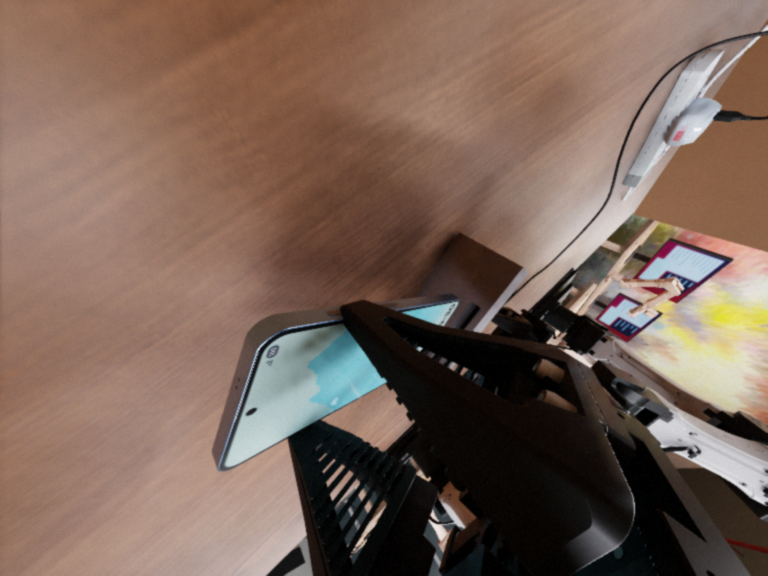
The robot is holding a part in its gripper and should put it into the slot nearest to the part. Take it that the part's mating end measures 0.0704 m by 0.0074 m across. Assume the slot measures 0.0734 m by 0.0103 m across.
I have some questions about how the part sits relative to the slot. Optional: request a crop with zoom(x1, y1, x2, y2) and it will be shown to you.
zoom(190, 140, 530, 480)
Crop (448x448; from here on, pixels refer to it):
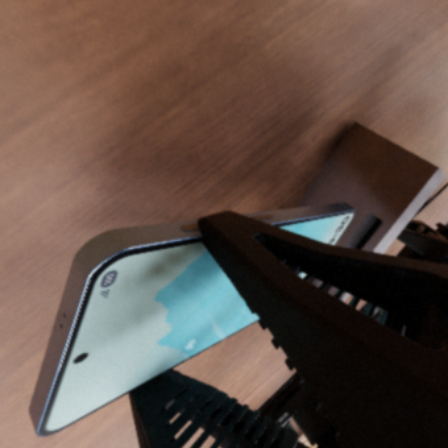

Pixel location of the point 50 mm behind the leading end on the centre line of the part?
[276, 269]

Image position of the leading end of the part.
[322, 252]

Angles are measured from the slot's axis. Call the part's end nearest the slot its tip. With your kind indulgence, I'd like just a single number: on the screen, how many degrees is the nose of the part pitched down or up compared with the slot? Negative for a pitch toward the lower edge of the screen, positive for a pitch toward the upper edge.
+11°

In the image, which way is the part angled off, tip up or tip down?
Tip up

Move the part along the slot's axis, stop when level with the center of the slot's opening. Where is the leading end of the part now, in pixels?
[341, 253]

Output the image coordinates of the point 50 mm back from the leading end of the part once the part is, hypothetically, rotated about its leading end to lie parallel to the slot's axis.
[276, 250]

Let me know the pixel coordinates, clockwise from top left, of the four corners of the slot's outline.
[369, 212], [383, 221], [316, 306], [306, 295]

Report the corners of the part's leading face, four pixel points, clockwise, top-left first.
[346, 206], [356, 214], [302, 294], [293, 286]

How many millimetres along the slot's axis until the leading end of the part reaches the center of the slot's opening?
27.5 mm

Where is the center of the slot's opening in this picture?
[342, 260]

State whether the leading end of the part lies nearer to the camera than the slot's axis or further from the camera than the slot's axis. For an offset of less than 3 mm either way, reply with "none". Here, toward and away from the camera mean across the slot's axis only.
none

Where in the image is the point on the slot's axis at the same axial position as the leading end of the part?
[324, 260]

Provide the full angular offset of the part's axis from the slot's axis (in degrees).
11°
